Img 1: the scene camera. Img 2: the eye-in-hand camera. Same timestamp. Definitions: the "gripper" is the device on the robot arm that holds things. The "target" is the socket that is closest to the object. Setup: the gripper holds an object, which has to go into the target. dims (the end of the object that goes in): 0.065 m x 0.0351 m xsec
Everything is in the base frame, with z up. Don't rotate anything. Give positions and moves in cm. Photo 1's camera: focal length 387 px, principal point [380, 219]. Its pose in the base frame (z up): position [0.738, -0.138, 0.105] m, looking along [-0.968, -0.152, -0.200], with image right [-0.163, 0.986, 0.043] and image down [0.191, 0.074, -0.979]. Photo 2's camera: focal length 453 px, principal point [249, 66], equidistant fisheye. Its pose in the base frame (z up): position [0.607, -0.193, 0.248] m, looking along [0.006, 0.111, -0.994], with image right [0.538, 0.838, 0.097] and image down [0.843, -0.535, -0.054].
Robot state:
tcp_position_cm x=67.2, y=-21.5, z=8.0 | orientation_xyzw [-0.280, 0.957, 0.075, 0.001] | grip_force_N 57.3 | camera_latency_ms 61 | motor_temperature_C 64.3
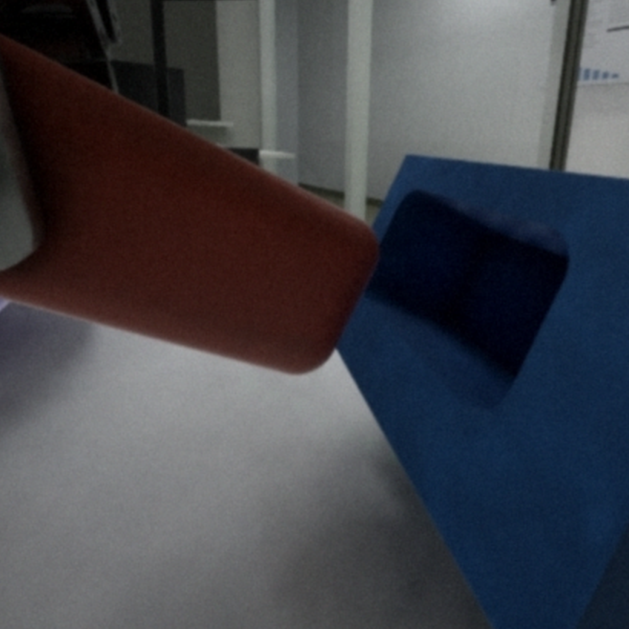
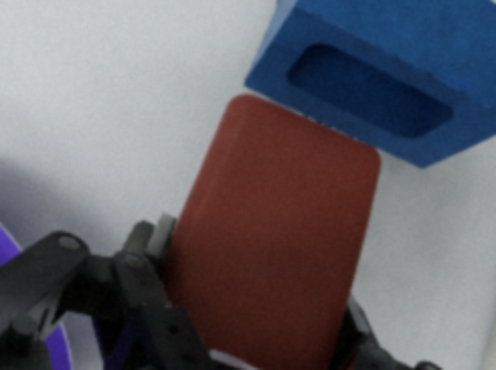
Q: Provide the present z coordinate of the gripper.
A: 8.0
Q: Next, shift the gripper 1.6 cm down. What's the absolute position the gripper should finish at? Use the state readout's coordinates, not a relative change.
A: x=67.2, y=-21.5, z=6.4
